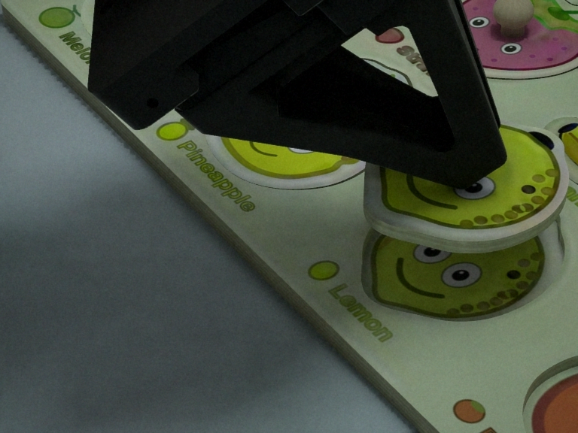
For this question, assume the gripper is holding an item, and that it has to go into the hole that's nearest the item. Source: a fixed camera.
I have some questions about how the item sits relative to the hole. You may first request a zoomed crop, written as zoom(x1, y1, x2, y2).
zoom(228, 83, 578, 433)
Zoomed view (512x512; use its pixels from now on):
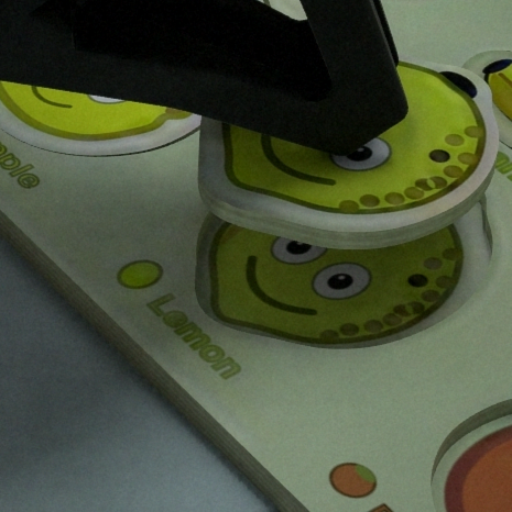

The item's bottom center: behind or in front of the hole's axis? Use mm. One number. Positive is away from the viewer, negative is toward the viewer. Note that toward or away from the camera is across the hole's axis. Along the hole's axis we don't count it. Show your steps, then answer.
Bottom at (346, 151), hole at (343, 247)
Gap along the axis ≈ 21.6 mm
Pushed straight in, it lands at (343, 247)
Its miss has a component of 0.6 px away from the viewer
Scale that way ≈ 3.73 px/mm
Offset = 0.6 / 3.73 = 0.2 mm
Answer: 0.2
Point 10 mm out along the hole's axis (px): (344, 204)
